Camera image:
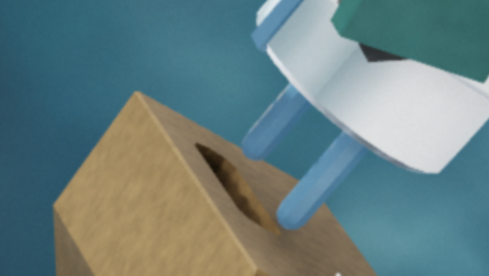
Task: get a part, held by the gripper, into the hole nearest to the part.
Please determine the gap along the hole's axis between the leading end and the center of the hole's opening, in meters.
0.0039
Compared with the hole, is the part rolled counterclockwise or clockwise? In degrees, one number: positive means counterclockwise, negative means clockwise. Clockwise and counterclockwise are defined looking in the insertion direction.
2
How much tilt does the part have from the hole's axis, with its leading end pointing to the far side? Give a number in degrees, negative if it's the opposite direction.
4
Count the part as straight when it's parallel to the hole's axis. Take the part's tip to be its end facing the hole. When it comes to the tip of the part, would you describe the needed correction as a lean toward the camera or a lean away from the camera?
Toward
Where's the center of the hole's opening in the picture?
(237, 188)
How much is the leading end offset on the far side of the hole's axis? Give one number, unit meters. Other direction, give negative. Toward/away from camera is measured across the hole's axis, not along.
-0.0074
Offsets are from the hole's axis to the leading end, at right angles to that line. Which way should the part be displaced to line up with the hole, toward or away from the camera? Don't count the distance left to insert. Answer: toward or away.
away
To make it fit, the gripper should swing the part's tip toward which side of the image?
Right
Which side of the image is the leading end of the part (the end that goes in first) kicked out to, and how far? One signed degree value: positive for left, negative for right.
4°
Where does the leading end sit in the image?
(265, 189)
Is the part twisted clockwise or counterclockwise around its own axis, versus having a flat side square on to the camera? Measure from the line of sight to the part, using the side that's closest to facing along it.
counterclockwise
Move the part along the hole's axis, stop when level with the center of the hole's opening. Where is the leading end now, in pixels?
(250, 210)
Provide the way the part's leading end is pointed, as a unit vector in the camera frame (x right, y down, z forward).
[-0.63, 0.74, 0.22]
